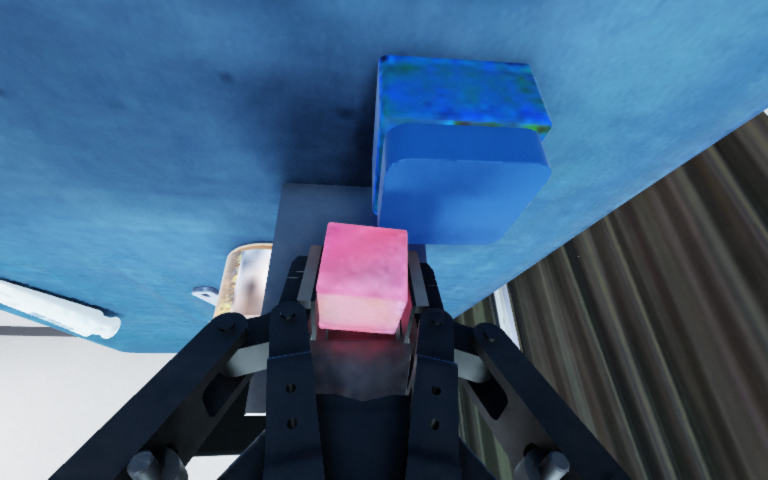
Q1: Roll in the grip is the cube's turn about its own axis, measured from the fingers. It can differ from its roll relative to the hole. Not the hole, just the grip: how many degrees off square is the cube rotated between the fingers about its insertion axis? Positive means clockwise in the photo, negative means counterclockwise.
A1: 3°

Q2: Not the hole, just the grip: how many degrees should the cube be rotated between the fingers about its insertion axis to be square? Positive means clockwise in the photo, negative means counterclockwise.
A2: -3°

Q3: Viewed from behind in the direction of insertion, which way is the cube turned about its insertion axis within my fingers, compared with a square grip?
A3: Clockwise

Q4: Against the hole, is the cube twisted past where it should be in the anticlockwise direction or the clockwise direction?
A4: clockwise

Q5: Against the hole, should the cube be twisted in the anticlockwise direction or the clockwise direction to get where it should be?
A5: anticlockwise

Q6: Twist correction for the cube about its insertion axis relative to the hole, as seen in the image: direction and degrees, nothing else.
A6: counterclockwise 4°

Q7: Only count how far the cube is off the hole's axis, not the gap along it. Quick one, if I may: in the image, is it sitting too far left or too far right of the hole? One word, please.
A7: left

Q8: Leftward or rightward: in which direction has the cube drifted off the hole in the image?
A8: Leftward

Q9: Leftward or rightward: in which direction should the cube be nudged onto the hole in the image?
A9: Rightward

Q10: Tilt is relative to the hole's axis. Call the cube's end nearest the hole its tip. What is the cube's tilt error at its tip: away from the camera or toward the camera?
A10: The tip is off by 8° toward the camera.

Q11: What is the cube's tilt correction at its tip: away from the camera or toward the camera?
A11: The tip needs 8° away from the camera.
